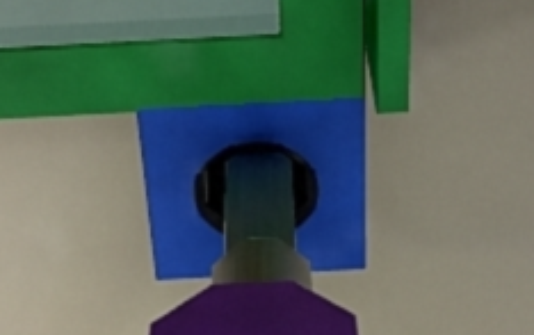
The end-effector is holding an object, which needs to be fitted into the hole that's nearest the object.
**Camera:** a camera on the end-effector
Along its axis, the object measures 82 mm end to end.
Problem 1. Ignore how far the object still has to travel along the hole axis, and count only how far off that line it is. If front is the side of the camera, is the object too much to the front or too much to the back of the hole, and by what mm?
Too much to the front, 4.4 mm.
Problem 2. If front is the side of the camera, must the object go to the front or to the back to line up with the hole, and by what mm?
To the back, 4.4 mm.
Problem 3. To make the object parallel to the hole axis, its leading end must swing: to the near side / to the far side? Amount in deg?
near side, 3.2°
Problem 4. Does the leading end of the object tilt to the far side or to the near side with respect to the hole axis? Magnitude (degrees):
far side, 3.2°
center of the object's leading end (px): [259, 172]
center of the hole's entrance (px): [256, 192]
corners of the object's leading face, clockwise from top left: [229, 150], [286, 148], [288, 194], [232, 197]
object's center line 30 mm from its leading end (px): [263, 325]
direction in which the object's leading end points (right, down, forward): [-0.04, -0.56, 0.83]
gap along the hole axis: 1.8 mm
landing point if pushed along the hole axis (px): [258, 164]
